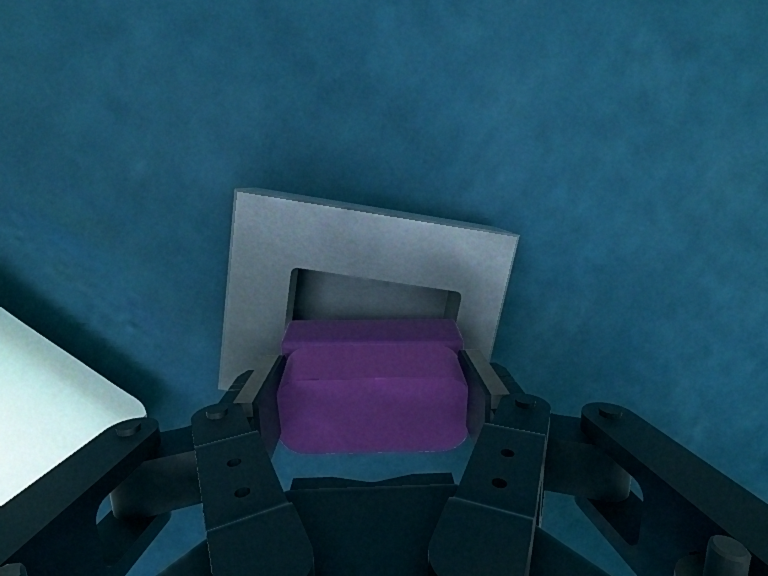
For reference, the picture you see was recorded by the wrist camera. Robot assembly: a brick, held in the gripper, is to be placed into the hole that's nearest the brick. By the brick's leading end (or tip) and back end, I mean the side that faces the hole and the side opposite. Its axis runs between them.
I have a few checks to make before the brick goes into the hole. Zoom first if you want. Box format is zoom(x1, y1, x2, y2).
zoom(150, 200, 510, 560)
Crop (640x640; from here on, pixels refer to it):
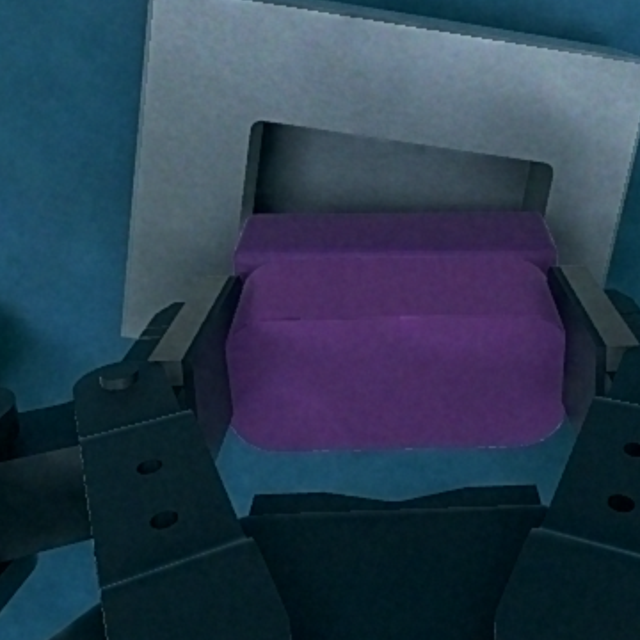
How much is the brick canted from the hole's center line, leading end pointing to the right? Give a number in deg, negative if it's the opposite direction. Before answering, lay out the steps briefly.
Leading end at (395, 276)
30 mm back along its center line: (397, 357)
If it were straight, that would be at (400, 338)
The difference has a component of 3.6 px to the left
At about 5.29 px/mm, that's 3.6 / 5.29 = 0.7 mm
Its back end leans asin(0.7 / 30) = 1° that way, so its leading end points to the right
Answer: 1
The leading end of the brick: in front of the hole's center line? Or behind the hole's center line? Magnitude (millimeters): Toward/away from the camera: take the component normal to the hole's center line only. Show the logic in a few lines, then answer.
Leading end at (395, 276), hole at (393, 217)
Gap along the axis ≈ 3.4 mm
Pushed straight in, it lands at (395, 271)
Its miss has a component of 54.0 px away from the viewer
Scale that way ≈ 4.13 px/mm
Offset = 54.0 / 4.13 = 13.1 mm
Answer: 13.1 mm behind
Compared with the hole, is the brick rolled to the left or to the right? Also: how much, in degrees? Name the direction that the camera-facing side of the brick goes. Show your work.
Across its leading end, its midline runs from (250, 278) to (539, 274)
Matched to the hole, that would run from (250, 257) to (535, 294)
So it's rolled about 9° to the left
Answer: 9° left
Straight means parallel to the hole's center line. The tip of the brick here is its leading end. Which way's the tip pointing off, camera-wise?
Toward the camera.
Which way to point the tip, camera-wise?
Away from the camera.
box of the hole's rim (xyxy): [234, 119, 555, 307]
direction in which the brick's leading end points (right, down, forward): [-0.04, -0.37, 0.93]
